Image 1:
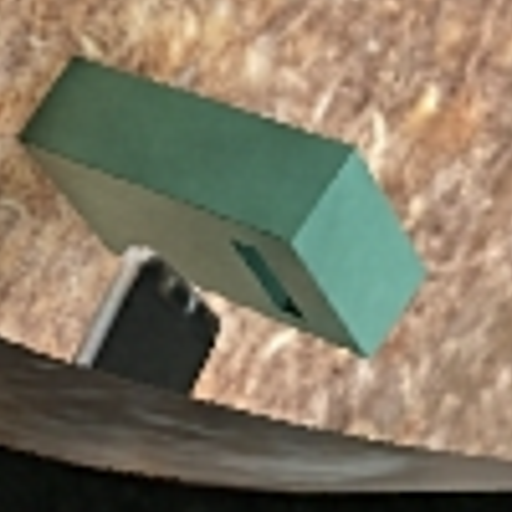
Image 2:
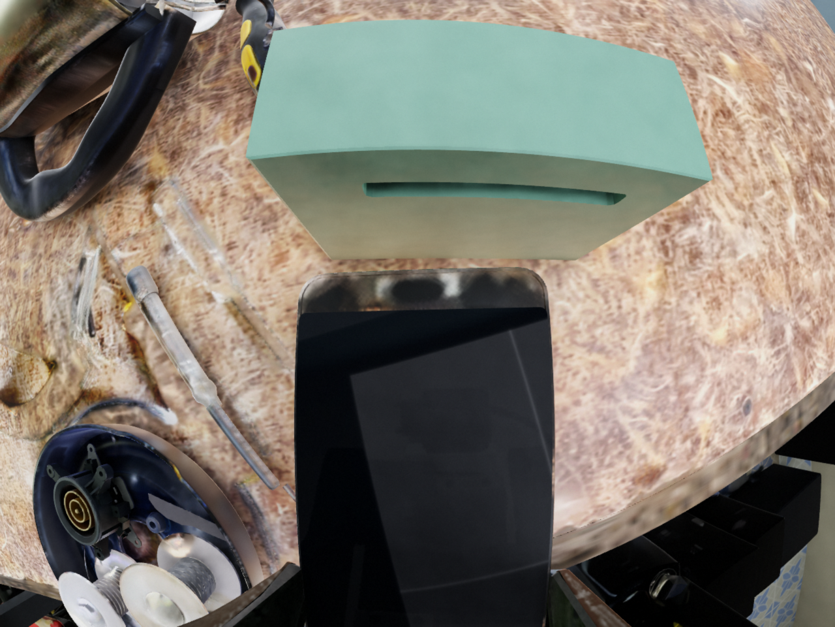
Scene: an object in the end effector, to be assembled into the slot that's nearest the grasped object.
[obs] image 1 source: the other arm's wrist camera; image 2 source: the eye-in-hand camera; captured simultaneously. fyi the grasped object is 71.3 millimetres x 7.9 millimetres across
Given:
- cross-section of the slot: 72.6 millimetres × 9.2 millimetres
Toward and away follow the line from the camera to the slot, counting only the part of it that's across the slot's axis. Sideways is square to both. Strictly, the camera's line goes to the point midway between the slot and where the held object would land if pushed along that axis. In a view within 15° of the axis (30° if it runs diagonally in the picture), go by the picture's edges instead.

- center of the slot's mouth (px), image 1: (268,280)
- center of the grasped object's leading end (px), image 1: (179,280)
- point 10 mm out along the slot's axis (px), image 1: (253,302)
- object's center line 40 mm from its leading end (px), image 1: (134,371)
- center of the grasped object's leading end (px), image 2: (421,272)
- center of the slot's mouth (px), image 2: (501,191)
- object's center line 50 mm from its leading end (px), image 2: (422,451)
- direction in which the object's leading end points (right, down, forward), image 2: [-0.01, -0.98, 0.21]
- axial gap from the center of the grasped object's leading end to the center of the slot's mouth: 18.7 mm
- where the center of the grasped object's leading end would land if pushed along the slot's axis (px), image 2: (420,211)
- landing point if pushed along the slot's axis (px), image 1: (206,240)

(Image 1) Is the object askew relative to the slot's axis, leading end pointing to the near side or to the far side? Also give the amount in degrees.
far side, 3°

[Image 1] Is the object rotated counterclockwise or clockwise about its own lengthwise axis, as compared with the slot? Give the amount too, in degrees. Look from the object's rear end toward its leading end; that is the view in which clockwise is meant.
counterclockwise, 6°

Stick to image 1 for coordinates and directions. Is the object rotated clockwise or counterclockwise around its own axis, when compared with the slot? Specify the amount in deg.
counterclockwise, 6°

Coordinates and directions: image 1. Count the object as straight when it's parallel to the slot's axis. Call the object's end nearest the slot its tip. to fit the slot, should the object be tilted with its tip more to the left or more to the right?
right

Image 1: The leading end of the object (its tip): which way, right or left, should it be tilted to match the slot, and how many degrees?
Right, 6°

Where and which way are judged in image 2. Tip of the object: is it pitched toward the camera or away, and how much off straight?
Away, 7°

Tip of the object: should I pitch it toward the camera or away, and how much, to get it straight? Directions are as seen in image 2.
Toward, 7°
